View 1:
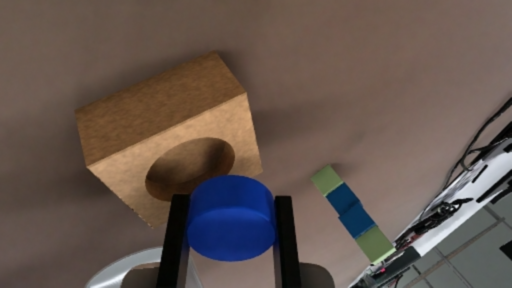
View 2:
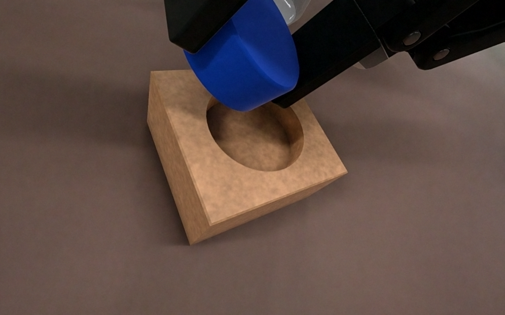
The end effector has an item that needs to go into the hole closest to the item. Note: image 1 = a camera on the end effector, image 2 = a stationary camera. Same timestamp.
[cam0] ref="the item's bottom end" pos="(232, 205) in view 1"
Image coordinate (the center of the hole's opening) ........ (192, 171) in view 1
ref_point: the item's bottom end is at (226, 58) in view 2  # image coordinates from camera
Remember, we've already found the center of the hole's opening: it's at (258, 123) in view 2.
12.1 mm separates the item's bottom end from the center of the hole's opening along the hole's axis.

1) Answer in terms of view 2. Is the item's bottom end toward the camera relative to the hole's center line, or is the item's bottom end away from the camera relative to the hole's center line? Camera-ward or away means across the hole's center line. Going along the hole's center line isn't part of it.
away
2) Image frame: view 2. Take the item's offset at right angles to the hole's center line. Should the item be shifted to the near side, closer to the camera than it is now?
Yes
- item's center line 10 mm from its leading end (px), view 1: (231, 223)
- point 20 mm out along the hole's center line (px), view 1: (211, 210)
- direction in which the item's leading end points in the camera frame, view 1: [-0.03, -0.62, 0.78]
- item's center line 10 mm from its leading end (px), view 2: (249, 42)
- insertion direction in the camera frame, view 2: [-0.38, 0.46, 0.80]
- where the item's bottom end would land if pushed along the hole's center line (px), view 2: (217, 83)
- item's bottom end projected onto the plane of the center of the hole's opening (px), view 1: (221, 185)
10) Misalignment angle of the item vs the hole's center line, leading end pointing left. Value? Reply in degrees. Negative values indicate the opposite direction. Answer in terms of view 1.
-23.0
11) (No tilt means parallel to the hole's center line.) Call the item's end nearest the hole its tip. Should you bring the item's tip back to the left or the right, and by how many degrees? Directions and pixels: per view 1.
The left, 23.0°
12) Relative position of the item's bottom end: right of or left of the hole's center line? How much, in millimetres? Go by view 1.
8.5 mm right
